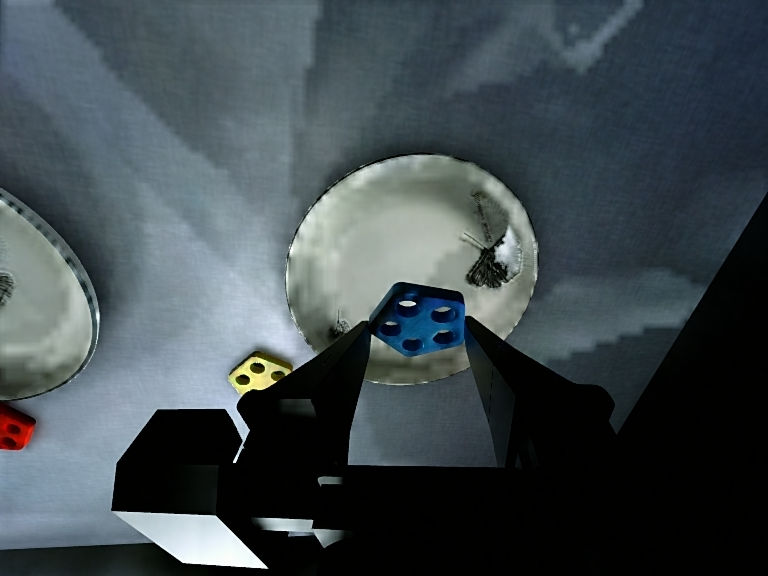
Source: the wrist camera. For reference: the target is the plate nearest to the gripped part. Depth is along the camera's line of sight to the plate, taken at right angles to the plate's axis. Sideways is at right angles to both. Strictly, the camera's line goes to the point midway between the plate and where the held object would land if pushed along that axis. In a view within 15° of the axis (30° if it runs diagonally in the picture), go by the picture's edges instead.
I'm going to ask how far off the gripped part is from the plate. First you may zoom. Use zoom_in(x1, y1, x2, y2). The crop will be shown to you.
zoom_in(180, 30, 620, 470)
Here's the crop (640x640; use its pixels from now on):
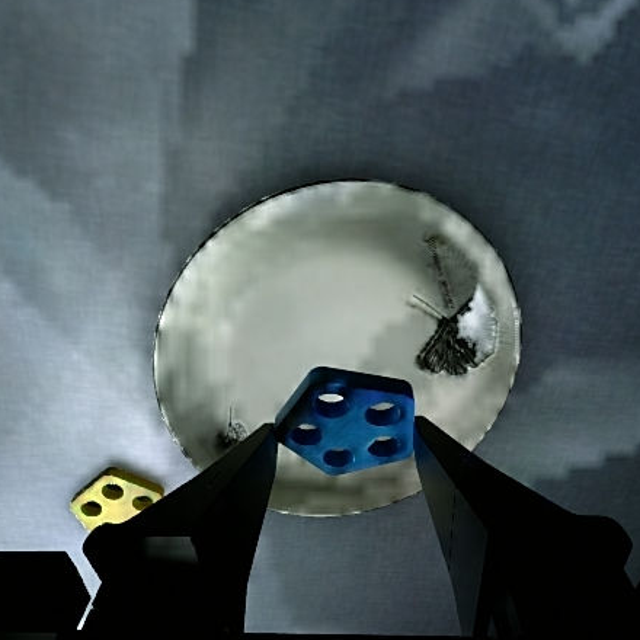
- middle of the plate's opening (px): [342, 378]
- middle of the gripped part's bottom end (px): [347, 416]
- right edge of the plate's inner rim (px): [514, 310]
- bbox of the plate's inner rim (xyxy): [158, 186, 516, 514]
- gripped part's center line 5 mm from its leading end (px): [347, 426]
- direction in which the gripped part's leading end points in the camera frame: [0.06, -0.69, 0.72]
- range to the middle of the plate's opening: 22.6 cm
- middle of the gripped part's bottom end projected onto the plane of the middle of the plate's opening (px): [325, 359]
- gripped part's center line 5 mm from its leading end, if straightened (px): [349, 423]

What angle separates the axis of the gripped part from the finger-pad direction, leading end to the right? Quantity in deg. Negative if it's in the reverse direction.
0

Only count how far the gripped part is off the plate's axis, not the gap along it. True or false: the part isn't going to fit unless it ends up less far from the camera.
False

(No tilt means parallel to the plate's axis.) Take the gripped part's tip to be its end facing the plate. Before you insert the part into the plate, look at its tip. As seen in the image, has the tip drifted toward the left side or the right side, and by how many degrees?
The right side, 14 degrees

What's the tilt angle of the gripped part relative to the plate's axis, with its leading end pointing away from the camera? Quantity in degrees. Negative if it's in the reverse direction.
-13

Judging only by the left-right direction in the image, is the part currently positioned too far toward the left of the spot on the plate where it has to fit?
Yes

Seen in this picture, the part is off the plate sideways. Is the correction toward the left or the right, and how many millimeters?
Toward the right, 3.9 mm
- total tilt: 19°
